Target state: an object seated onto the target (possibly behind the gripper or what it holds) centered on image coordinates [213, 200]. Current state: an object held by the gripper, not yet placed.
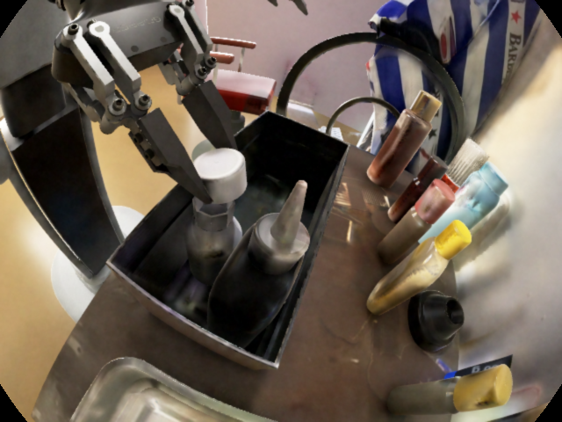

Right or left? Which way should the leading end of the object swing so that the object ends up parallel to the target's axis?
Left

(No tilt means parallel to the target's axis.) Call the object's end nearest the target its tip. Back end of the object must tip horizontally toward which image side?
Right

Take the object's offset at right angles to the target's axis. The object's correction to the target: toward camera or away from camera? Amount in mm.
Toward camera, 6.9 mm.

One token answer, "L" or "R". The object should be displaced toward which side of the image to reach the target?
L

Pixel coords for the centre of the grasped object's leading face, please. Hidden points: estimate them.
(221, 186)

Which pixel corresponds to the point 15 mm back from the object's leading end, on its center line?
(217, 167)

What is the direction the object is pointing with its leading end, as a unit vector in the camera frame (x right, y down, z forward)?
[0.00, 0.66, 0.75]

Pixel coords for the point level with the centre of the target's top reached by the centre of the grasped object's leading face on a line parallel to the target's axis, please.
(221, 193)

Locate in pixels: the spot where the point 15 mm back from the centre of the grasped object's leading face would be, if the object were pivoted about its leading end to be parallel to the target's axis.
(223, 168)
